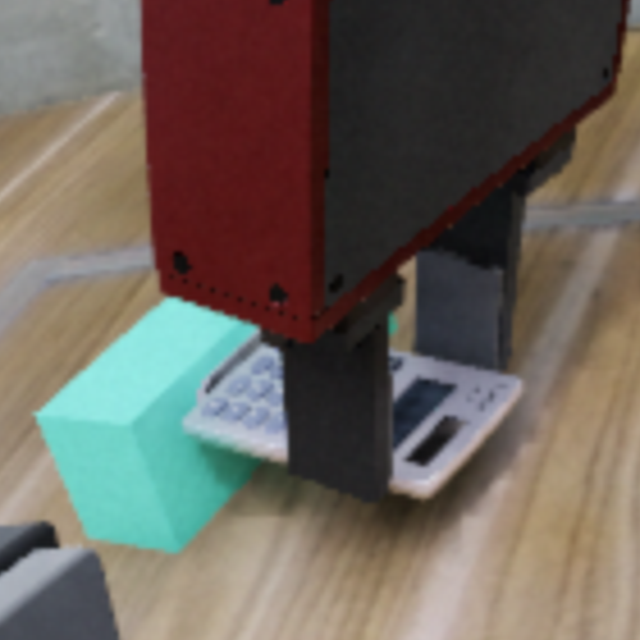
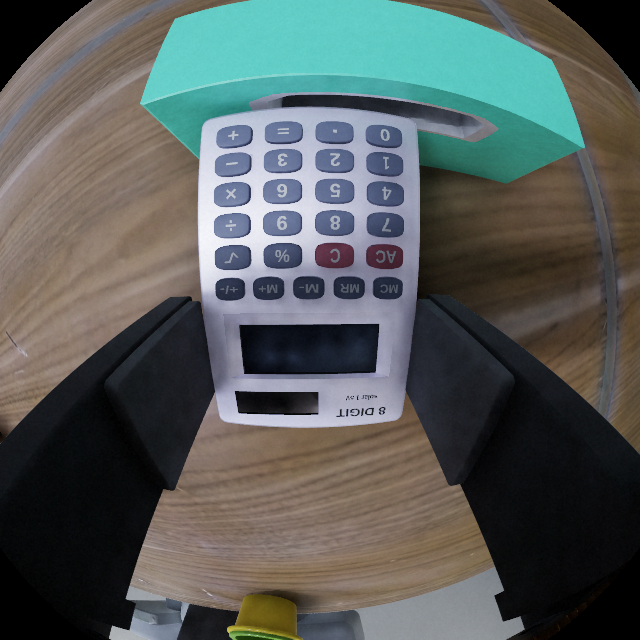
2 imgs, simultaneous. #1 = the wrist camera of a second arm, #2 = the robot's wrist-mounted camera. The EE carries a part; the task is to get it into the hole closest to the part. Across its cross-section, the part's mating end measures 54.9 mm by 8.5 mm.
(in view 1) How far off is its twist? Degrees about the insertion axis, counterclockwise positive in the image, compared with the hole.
-2.2
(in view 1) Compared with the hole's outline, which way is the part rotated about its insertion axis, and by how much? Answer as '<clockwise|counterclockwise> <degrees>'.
clockwise 2.2
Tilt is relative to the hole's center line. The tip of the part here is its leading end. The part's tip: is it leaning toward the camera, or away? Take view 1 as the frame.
toward
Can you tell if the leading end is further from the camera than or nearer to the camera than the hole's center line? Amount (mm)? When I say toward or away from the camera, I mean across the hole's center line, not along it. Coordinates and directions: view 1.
Nearer, 15.8 mm
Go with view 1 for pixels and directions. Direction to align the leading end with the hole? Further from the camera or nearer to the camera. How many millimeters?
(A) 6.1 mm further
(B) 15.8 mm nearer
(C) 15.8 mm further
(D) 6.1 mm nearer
C
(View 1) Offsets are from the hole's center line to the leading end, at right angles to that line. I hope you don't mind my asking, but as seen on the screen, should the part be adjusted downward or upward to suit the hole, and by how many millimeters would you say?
Upward, 10.3 mm
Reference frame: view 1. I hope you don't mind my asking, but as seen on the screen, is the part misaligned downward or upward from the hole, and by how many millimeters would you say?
Downward, 10.3 mm
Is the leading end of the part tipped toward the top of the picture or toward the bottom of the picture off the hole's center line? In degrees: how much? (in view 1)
Up, 6.0 degrees
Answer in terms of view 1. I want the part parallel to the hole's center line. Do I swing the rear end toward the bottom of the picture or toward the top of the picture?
Up
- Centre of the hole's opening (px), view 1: (265, 348)
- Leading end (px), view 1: (232, 380)
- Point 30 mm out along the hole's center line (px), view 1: (341, 354)
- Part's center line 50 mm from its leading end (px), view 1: (369, 412)
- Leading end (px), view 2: (309, 111)
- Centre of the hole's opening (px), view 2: (381, 111)
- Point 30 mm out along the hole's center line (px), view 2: (387, 214)
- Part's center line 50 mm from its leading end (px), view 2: (308, 300)
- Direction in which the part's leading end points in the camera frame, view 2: [0.00, -0.96, -0.27]
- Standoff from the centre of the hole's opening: 1.6 mm
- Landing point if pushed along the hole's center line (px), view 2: (309, 106)
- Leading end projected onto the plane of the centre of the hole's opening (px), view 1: (228, 380)
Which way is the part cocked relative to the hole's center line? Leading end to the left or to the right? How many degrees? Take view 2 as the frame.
Right, 0.4 degrees
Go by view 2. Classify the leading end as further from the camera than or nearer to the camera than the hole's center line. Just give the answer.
Nearer
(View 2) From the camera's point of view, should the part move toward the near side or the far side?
Toward the far side.
